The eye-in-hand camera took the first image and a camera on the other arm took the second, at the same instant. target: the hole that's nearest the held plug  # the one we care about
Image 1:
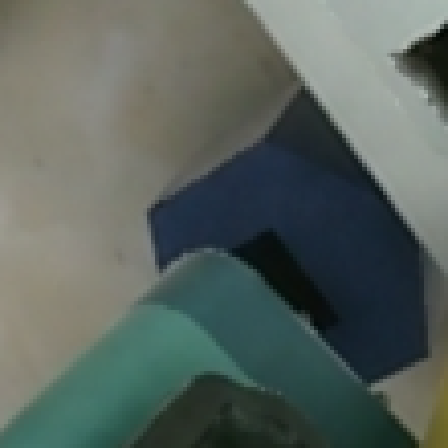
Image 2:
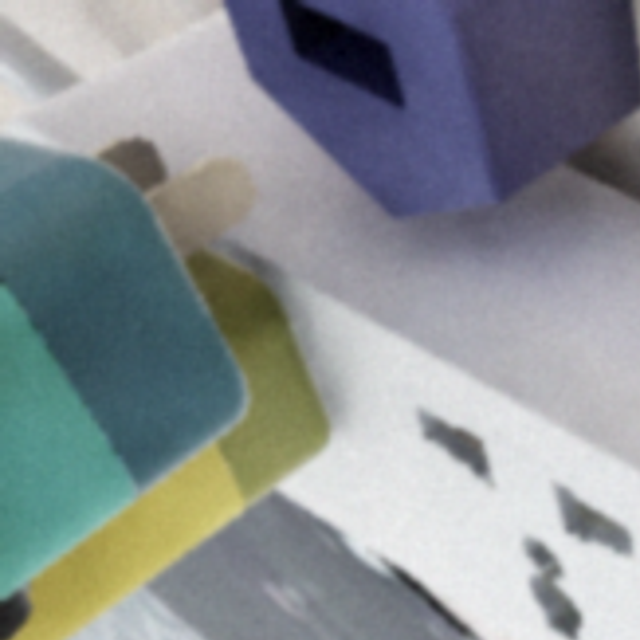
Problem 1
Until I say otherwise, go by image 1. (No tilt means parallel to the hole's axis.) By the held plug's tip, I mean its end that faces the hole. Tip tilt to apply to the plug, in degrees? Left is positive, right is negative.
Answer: +5°
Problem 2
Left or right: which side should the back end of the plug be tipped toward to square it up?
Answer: Right
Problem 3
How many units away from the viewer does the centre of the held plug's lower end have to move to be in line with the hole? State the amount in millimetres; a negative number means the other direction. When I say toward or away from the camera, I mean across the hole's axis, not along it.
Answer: 3.5
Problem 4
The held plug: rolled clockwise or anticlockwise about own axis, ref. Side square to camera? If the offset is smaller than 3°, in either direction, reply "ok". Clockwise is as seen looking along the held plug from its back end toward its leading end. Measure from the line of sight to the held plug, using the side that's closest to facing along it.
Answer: clockwise
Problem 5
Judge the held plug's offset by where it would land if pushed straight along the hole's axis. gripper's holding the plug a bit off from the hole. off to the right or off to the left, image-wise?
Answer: to the right
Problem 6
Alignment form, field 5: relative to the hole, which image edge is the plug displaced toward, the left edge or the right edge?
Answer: Right edge
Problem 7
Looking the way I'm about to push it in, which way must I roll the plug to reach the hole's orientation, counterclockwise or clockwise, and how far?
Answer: Clockwise, 12°.
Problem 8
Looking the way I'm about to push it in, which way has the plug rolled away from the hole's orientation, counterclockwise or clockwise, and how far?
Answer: Counterclockwise, 12°.
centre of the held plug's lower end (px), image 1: (336, 361)
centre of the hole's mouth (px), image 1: (285, 286)
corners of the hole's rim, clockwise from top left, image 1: (228, 252), (271, 227), (342, 321), (298, 343)
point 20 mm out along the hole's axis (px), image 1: (234, 375)
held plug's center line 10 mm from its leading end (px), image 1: (304, 407)
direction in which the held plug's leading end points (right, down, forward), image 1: [0.49, -0.33, 0.81]
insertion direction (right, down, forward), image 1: [0.41, -0.38, 0.83]
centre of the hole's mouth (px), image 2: (341, 50)
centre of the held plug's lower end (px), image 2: (201, 165)
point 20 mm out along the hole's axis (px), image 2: (160, 151)
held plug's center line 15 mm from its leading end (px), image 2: (66, 246)
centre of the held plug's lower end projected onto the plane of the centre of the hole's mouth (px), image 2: (317, 98)
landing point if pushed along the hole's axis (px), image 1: (364, 300)
